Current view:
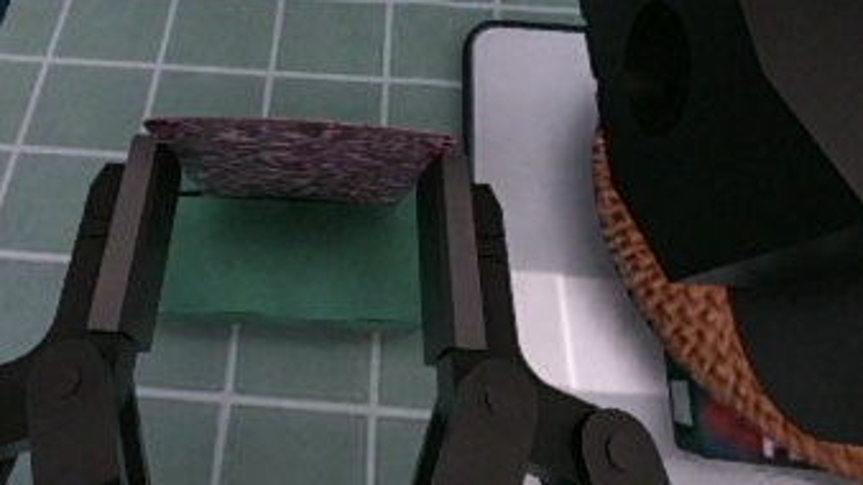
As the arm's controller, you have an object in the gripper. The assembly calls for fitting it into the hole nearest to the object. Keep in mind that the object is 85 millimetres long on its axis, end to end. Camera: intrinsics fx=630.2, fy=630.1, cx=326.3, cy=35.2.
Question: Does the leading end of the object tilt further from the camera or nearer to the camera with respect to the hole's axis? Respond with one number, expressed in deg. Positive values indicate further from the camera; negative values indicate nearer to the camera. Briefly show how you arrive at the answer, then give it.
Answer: Leading end at x=300, y=200
50 mm back along its center line: x=300, y=165
If it were straight, that would be at x=289, y=143
The difference has a component of 23.2 px nearer to the camera
At about 4.27 px/mm, that's 23.2 / 4.27 = 5.4 mm
Its top leans asin(5.4 / 50) = 6° that way, so its leading end points further from the camera
Final answer: 6

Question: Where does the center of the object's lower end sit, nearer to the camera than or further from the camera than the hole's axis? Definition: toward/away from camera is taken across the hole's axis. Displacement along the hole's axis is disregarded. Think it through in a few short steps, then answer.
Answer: Leading end at x=300, y=200, hole at x=262, y=194
Gap along the axis ≈ 4.8 mm
Pushed straight in, it lands at x=300, y=204
Its miss has a component of 20.5 px nearer to the camera
Scale that way ≈ 3.25 px/mm
Offset = 20.5 / 3.25 = 6.3 mm
Final answer: nearer
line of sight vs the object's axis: 9°
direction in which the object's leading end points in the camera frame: [-0.04, 0.39, 0.92]
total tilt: 6°
